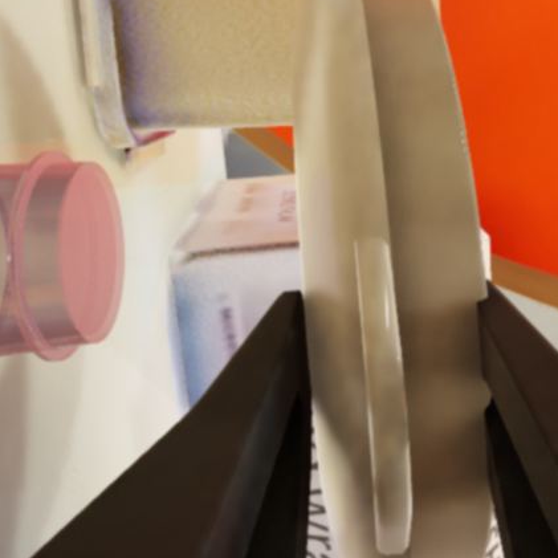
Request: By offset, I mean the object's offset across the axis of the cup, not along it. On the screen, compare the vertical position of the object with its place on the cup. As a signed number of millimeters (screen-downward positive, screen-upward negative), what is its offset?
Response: +7 mm
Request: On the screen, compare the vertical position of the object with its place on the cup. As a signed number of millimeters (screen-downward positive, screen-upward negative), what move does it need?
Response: -7 mm
